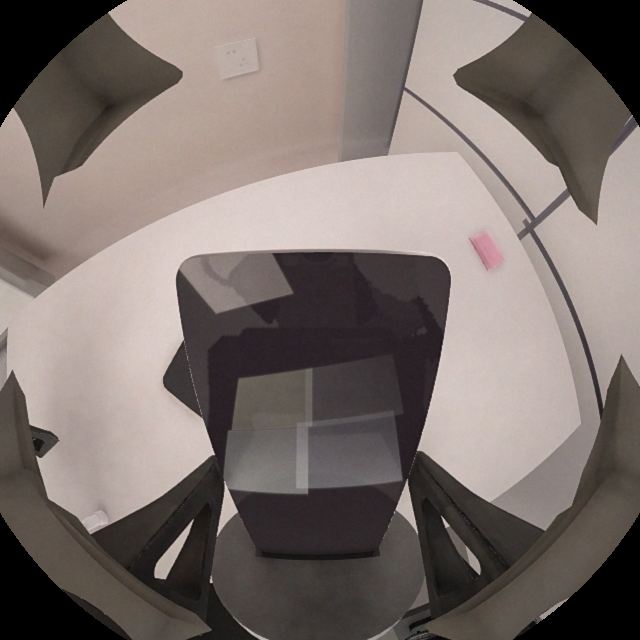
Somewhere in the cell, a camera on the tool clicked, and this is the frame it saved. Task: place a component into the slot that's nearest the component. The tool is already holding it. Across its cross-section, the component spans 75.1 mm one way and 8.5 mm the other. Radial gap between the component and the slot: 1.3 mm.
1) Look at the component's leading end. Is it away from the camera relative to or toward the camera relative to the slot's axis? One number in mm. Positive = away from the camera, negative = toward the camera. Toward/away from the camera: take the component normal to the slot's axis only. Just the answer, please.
+1.9
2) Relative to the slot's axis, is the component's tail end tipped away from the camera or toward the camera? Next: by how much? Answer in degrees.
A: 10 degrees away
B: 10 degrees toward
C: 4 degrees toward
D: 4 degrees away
B
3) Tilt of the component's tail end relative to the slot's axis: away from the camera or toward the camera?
toward
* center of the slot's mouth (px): (317, 553)
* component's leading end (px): (317, 549)
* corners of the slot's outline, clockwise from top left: (257, 543), (377, 543), (380, 556), (254, 556)
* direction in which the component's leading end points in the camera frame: [0.00, 0.95, 0.31]
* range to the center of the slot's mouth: 18.4 cm
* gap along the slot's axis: 3.0 mm
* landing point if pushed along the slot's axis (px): (317, 551)
